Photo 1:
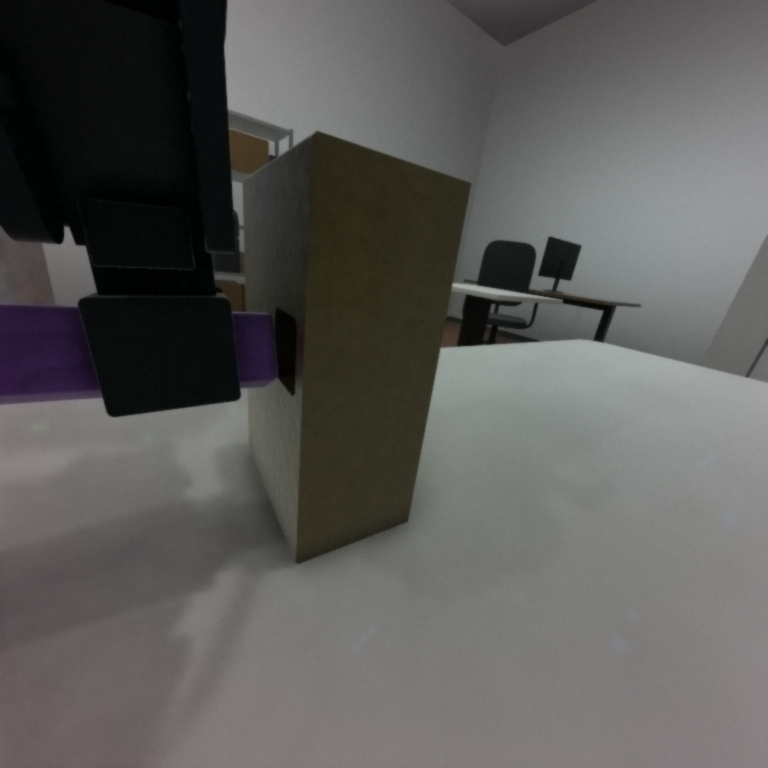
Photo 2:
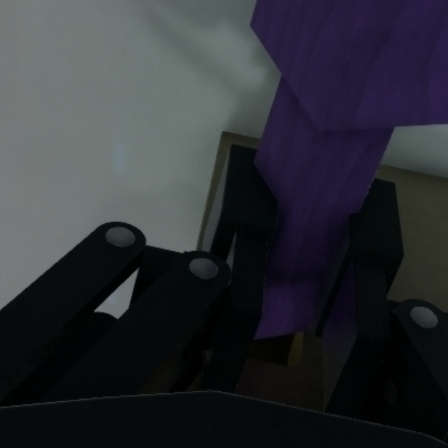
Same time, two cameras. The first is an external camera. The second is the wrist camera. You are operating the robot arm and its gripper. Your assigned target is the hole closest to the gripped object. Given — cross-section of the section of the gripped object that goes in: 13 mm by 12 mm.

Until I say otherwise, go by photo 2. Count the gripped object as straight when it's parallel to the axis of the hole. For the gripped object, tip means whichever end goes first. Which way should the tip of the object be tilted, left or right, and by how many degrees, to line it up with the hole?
Right, 4 degrees

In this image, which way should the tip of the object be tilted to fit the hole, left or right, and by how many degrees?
Right, 4 degrees

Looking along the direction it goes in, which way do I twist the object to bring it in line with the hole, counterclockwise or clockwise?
Twist it 28° clockwise.

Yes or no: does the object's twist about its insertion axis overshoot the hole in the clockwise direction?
No

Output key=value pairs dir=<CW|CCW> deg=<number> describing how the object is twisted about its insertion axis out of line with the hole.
dir=CCW deg=28
